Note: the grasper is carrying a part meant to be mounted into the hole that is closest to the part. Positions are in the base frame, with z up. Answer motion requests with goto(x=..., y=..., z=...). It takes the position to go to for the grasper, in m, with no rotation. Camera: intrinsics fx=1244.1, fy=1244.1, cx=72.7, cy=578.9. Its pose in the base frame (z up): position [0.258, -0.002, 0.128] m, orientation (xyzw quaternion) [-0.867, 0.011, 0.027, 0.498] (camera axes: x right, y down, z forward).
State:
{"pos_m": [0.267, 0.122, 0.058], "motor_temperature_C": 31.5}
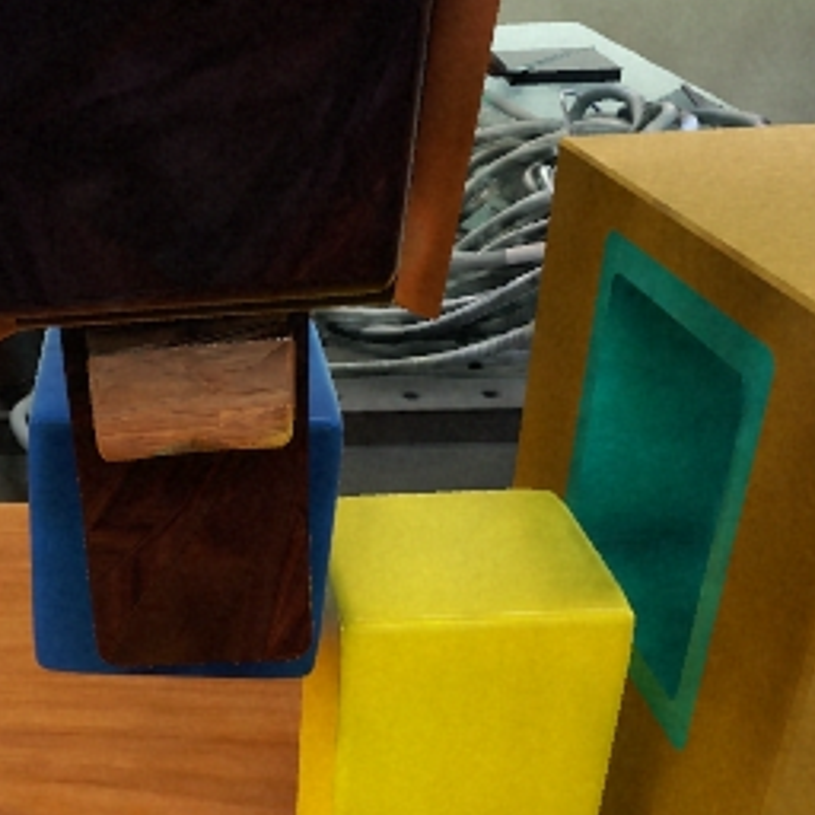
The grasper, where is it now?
[0.267, 0.122, 0.058]
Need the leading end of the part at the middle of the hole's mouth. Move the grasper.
goto(x=0.302, y=0.122, z=0.058)
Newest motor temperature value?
31.5 C
